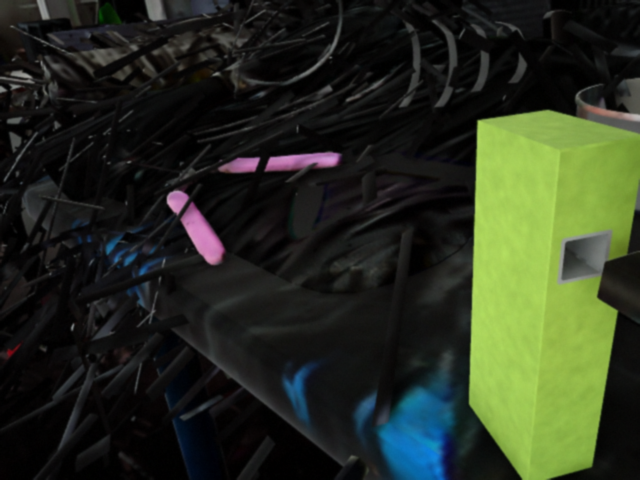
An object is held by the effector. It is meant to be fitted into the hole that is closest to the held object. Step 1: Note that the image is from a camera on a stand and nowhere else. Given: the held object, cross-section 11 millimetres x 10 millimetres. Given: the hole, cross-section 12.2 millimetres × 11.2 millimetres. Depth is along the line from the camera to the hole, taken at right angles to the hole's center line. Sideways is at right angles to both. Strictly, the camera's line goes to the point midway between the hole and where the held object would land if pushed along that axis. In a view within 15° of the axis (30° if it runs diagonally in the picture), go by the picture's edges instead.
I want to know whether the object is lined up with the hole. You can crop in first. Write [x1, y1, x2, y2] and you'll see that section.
[490, 190, 630, 330]
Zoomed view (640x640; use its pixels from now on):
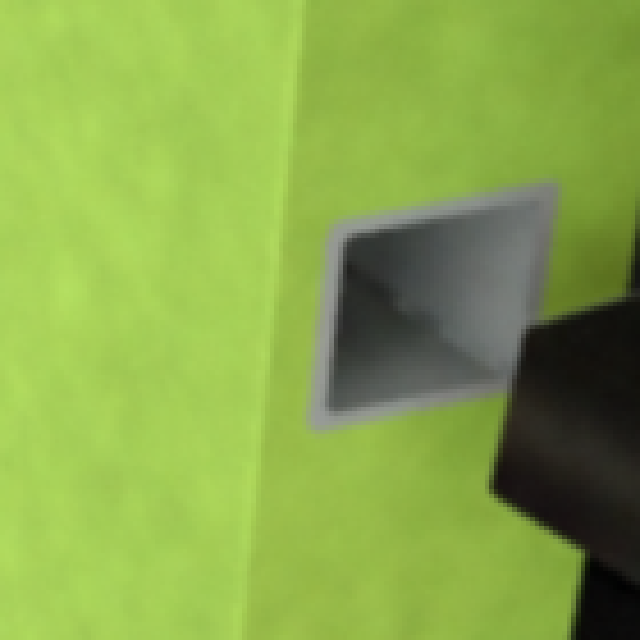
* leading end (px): (581,385)
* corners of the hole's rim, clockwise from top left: (344,236), (541,198), (515,376), (325,415)
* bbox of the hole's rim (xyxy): [325, 198, 541, 415]
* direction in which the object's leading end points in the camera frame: [-0.38, -0.40, 0.83]
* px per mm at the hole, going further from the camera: 13.4
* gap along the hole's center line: 13.9 mm
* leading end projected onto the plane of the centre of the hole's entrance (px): (398,274)

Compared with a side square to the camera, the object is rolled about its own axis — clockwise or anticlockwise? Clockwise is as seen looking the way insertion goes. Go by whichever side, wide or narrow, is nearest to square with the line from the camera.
anticlockwise

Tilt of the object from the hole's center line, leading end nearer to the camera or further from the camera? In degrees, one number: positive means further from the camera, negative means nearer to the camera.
-10

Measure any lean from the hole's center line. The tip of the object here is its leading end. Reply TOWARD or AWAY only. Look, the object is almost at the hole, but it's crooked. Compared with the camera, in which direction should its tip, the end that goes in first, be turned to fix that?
AWAY

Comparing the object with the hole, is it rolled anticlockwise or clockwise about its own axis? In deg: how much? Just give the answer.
clockwise, 1 degree

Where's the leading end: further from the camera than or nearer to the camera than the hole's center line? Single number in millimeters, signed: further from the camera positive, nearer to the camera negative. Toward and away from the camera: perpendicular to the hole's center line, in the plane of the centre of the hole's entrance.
-3.5
